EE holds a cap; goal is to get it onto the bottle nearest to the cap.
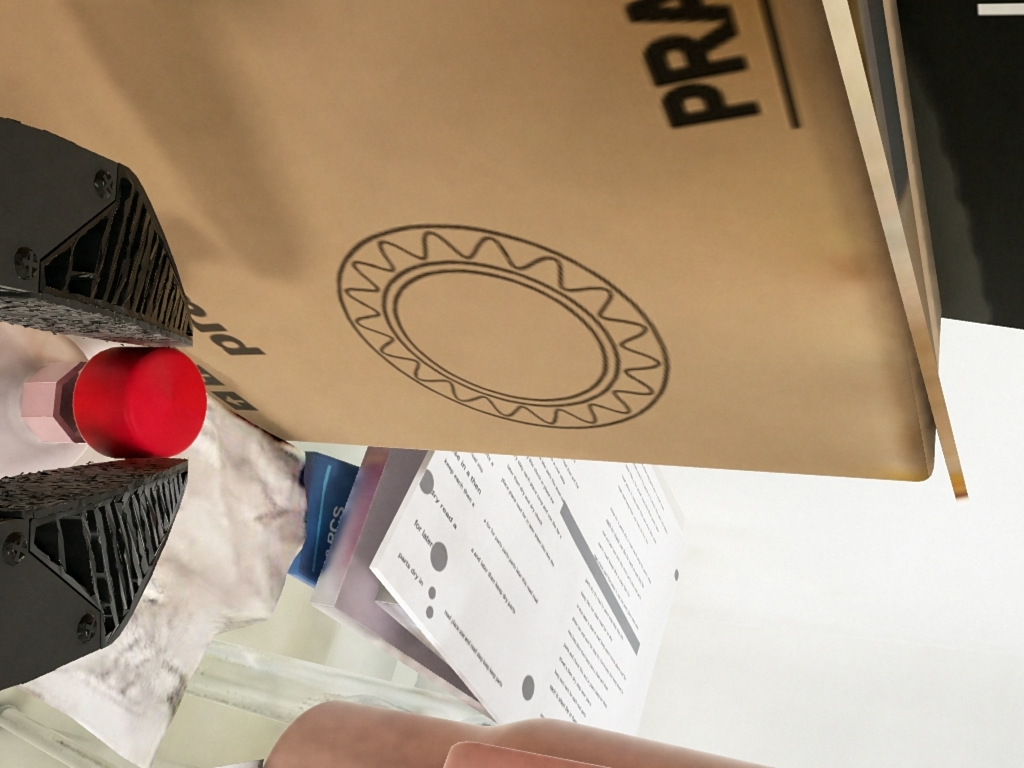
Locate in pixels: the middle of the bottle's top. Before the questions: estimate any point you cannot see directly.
(93, 402)
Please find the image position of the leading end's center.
(115, 402)
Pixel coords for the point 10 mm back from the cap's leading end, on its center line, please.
(151, 402)
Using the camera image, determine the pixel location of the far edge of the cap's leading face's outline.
(157, 403)
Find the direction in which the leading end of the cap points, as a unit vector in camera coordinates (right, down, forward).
[-0.93, 0.01, 0.37]
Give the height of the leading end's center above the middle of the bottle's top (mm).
7 mm
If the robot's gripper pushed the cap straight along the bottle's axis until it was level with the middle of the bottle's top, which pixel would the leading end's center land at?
(94, 402)
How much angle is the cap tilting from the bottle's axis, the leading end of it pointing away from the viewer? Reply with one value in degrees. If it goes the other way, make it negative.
-9
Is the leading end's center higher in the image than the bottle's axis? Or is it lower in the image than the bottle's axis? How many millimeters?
0 mm
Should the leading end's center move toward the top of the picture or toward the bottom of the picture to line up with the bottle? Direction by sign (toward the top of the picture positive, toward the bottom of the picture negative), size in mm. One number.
0
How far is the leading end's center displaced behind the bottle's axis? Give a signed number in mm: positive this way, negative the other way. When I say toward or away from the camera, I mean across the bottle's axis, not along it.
0
